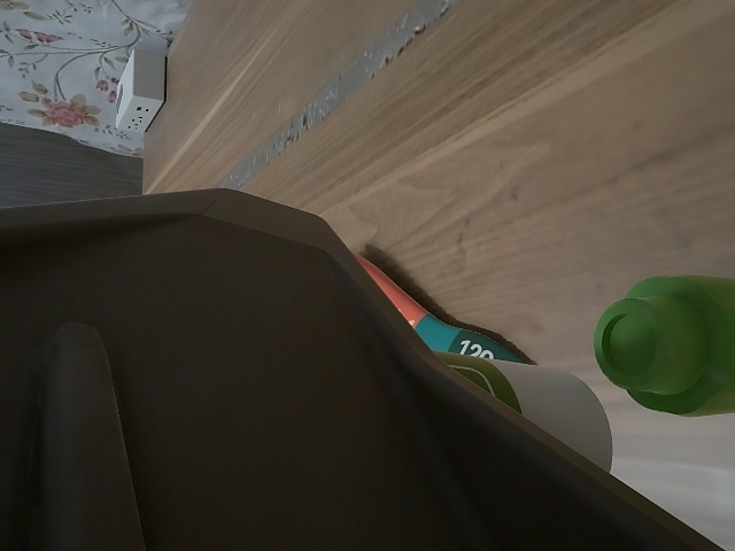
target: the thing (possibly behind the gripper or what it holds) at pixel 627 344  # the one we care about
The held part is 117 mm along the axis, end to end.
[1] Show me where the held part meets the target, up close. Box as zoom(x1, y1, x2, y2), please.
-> zoom(315, 131, 735, 551)
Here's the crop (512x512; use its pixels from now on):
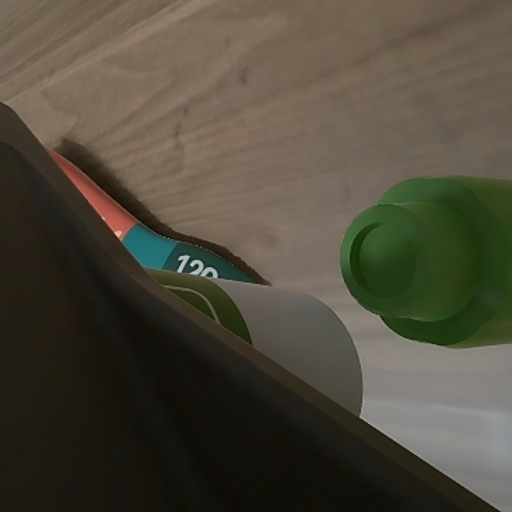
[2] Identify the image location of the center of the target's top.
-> [381, 260]
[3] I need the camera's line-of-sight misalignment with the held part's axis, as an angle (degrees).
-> 40
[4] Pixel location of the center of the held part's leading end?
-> [288, 379]
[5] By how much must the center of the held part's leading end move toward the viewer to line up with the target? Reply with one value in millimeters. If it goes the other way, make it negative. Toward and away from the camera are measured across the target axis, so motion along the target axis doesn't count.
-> 9
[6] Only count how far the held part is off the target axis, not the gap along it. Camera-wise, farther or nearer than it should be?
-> Farther
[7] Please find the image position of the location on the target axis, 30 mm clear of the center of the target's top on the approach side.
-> [113, 261]
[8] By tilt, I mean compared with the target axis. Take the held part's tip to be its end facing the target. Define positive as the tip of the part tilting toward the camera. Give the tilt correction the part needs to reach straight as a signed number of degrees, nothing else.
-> 4
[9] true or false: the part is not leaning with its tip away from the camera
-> false
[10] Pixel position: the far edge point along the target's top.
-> [335, 266]
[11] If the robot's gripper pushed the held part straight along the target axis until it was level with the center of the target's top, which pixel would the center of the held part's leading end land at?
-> [324, 375]
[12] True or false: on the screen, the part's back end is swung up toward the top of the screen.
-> True
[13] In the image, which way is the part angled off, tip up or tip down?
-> Tip down
